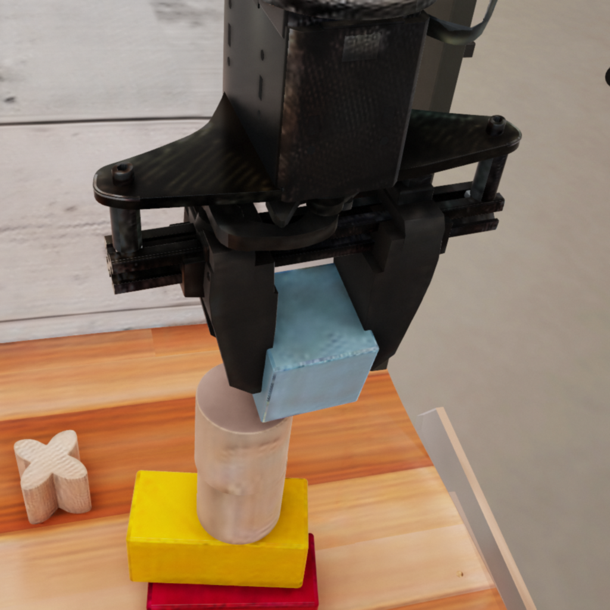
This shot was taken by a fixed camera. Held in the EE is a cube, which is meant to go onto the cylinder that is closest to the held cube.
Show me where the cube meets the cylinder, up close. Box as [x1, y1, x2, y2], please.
[120, 250, 410, 540]
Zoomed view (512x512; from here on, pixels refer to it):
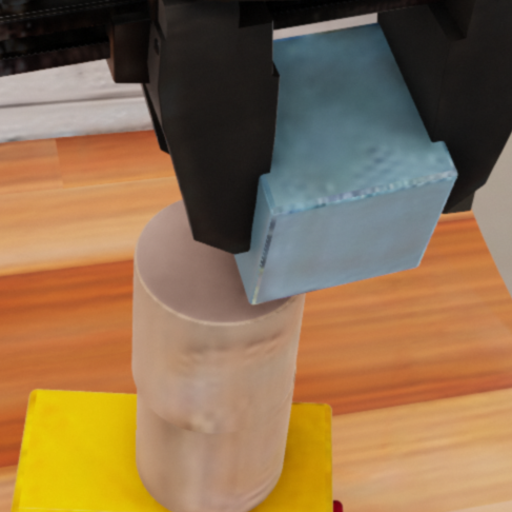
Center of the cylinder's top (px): [222, 254]
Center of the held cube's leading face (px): [308, 209]
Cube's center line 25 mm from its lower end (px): [330, 122]
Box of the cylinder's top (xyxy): [134, 191, 309, 323]
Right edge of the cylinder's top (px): [310, 263]
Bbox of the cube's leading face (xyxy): [199, 121, 420, 307]
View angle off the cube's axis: 32.8°
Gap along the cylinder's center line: 8.0 mm
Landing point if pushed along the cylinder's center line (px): [303, 242]
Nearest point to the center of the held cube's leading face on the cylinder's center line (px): [224, 222]
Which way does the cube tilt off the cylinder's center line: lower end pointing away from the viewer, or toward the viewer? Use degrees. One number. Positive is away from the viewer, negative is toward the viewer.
10.9
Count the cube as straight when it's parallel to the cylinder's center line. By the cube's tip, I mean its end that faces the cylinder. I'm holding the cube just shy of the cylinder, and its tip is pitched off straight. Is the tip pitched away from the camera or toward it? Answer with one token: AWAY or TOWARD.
AWAY
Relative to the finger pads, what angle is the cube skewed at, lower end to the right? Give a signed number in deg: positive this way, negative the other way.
-0.3
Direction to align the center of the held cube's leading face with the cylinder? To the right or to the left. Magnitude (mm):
Left, 13.3 mm
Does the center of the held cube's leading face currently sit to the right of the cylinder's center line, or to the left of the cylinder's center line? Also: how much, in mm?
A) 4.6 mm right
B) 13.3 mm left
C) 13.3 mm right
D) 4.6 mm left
C
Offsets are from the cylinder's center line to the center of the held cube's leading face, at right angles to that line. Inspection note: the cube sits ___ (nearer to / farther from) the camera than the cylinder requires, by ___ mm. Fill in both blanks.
Farther from, 4.7 mm
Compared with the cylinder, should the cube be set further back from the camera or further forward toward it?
Further forward
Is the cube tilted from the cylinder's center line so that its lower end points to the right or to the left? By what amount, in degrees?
Left, 3.3°
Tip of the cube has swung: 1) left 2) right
1
